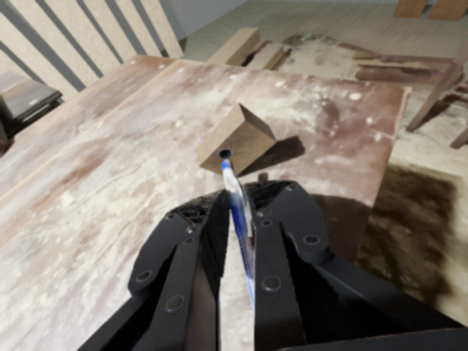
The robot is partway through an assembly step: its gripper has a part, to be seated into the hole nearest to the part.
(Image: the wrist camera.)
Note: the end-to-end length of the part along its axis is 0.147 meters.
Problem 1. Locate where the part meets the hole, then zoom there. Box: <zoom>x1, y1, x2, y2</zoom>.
<zoom>180, 130, 280, 230</zoom>
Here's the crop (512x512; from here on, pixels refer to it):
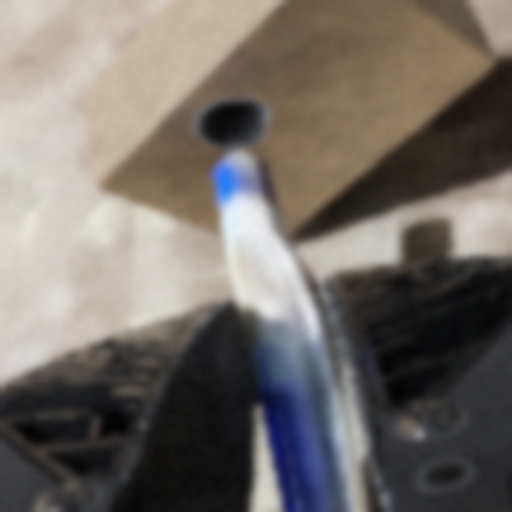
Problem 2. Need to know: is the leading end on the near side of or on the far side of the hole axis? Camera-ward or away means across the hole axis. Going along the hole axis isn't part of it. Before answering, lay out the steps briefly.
Leading end at (239, 160), hole at (232, 125)
Gap along the axis ≈ 6.1 mm
Pushed straight in, it lands at (233, 133)
Its miss has a component of 7.4 px to the far side
Scale that way ≈ 4.23 px/mm
Offset = 7.4 / 4.23 = 1.7 mm
Answer: far side
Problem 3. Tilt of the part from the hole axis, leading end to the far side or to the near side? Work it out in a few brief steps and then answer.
Leading end at (239, 160)
50 mm back along its center line: (306, 465)
If it were straight, that would be at (306, 442)
The difference has a component of 29.8 px to the far side
At about 3.11 px/mm, that's 29.8 / 3.11 = 9.6 mm
Its back end leans asin(9.6 / 50) = 11° that way, so its leading end points to the near side
Answer: near side
